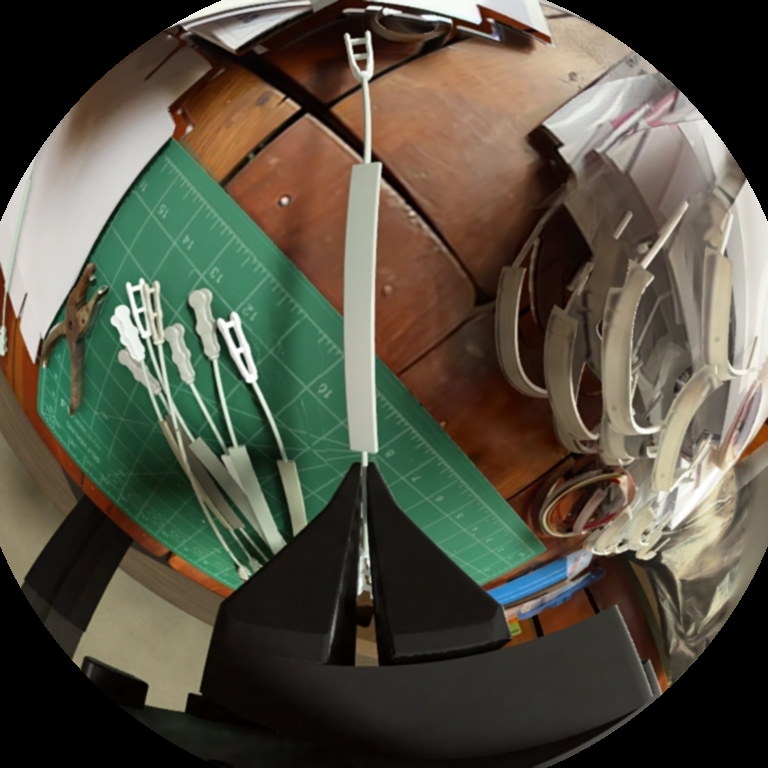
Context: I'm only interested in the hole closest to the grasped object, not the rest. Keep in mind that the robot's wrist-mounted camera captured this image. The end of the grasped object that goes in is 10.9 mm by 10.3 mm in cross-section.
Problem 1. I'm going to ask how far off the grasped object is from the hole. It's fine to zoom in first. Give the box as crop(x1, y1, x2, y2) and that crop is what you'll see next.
crop(330, 540, 440, 650)
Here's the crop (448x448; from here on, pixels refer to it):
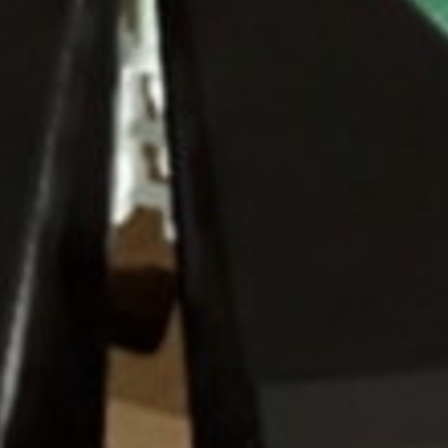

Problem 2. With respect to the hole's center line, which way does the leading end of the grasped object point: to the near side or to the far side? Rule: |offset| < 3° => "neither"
near side

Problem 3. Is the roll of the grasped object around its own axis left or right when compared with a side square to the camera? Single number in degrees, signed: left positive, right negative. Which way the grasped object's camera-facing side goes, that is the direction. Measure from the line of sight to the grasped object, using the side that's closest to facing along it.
27

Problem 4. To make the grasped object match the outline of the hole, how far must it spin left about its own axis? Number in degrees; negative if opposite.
-4

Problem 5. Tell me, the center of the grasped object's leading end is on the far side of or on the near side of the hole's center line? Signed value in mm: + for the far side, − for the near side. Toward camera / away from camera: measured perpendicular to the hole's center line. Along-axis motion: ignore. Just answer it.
5.4

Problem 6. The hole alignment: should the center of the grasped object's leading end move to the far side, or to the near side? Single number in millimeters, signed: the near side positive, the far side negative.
5.4
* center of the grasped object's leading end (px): [158, 214]
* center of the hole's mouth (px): [125, 303]
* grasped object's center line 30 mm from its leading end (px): [141, 57]
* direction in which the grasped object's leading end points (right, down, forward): [0.03, 0.98, 0.22]
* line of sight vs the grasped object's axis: 36°
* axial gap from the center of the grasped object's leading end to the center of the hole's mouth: 16.9 mm
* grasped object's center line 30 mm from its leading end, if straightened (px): [143, 102]
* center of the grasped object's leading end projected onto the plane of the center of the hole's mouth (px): [164, 262]
